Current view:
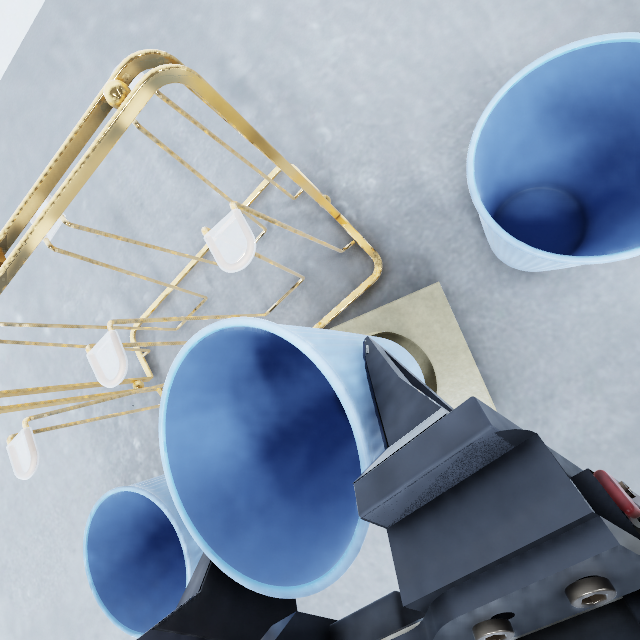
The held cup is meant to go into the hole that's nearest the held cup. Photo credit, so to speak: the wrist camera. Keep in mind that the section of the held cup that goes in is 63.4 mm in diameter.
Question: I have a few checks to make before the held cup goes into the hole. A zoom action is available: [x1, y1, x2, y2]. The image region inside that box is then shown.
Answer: [170, 190, 510, 530]
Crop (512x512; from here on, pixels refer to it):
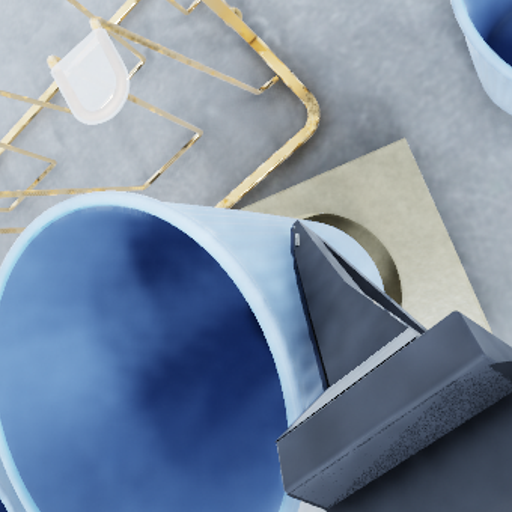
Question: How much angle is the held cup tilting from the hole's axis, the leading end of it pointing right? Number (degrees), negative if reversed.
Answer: 9
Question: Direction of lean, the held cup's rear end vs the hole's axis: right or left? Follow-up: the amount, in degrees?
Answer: 9° left
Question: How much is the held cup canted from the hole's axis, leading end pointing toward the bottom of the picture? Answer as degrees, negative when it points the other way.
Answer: -4
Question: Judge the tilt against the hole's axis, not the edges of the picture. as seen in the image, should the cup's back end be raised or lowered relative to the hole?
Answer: it should be raised.
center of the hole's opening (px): [319, 291]
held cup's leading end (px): [310, 296]
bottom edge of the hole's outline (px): [319, 371]
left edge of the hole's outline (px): [245, 287]
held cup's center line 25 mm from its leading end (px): [281, 311]
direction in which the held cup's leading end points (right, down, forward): [0.52, -0.03, 0.86]
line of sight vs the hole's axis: 14°
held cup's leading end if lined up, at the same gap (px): [307, 299]
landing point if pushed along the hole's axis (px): [322, 289]
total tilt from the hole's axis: 10°
